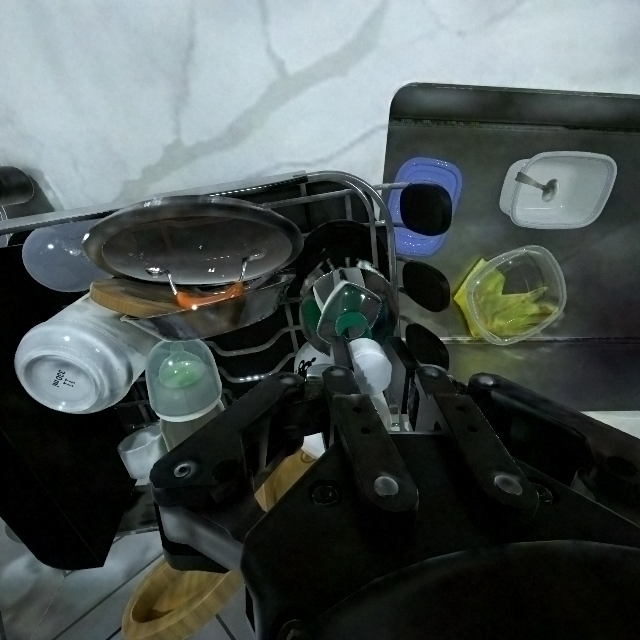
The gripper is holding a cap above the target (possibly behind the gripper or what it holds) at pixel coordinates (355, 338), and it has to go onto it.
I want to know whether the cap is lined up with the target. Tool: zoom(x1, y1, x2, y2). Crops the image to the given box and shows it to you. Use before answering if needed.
zoom(300, 290, 410, 400)
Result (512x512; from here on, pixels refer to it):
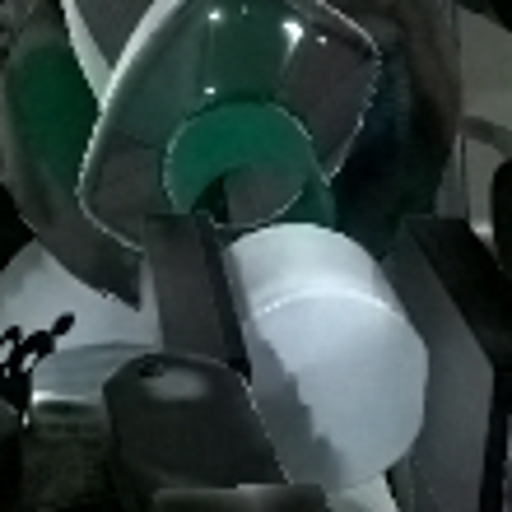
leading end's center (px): (288, 321)
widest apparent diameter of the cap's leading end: 211 px
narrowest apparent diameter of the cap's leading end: 190 px
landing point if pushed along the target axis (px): (251, 205)
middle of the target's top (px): (259, 226)
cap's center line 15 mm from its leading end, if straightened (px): (313, 400)
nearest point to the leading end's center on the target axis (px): (296, 344)

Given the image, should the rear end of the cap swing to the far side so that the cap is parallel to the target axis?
yes

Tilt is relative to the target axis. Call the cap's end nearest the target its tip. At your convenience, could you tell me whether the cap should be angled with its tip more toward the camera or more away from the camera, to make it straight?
Toward
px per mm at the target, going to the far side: 6.8

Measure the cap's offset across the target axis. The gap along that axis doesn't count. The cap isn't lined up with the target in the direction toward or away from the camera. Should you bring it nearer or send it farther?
Farther

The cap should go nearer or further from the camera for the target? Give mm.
Further, 3.2 mm.
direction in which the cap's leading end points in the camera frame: [-0.06, -0.30, 0.95]
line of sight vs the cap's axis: 26°

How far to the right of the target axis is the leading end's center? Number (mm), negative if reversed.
-0.1

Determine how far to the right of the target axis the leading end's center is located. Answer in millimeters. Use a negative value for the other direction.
-0.1
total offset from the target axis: 3.2 mm
